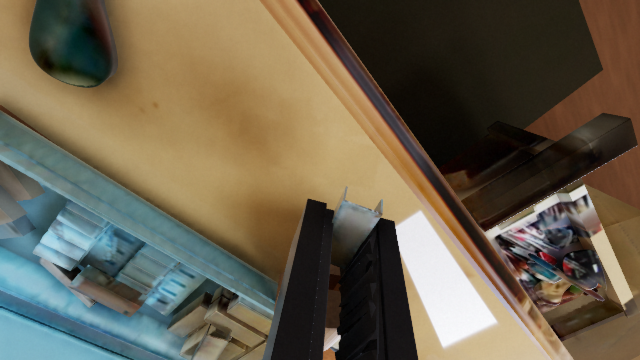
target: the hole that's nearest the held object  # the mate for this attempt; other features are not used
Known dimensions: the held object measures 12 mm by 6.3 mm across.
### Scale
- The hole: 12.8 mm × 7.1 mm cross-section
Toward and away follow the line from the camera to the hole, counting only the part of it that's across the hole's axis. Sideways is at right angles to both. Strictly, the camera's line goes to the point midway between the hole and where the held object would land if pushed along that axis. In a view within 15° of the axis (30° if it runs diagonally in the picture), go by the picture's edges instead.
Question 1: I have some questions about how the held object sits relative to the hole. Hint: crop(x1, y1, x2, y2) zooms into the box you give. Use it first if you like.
crop(260, 140, 410, 290)
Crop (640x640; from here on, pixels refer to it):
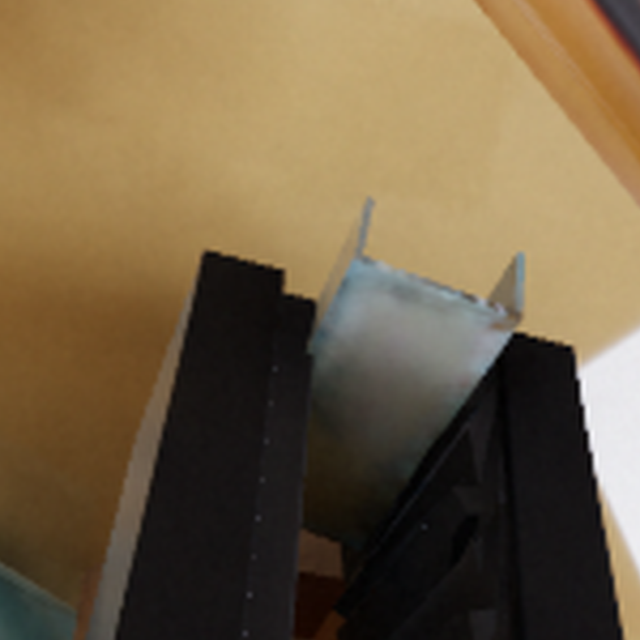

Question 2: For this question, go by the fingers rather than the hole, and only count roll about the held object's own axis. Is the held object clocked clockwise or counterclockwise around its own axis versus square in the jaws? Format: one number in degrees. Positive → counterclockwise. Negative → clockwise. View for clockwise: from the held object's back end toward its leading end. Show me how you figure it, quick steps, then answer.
Across its leading end, its midline runs from (238, 473) to (364, 519)
Square in the fingers, that would run from (236, 480) to (365, 511)
So it's rolled about 7° clockwise
So: -7

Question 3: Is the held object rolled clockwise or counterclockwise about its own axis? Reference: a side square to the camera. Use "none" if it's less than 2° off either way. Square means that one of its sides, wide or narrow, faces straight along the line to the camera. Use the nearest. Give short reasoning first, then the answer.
Across its leading end, its midline runs from (238, 473) to (364, 519)
Square to the camera, that would run from (244, 459) to (360, 534)
So it's rolled about 16° counterclockwise
So: counterclockwise

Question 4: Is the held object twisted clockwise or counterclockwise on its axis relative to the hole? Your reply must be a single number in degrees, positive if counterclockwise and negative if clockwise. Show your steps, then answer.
Across its leading end, its midline runs from (238, 473) to (364, 519)
Matched to the hole, that would run from (236, 483) to (365, 508)
So it's rolled about 10° clockwise
So: -10
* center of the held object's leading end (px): (301, 496)
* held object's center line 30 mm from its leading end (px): (426, 284)
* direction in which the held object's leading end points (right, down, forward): [-0.26, 0.70, 0.66]
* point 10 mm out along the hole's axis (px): (321, 556)
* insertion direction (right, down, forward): [-0.25, 0.71, 0.66]
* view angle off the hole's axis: 30°
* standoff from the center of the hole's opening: 18.7 mm
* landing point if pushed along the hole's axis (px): (249, 591)
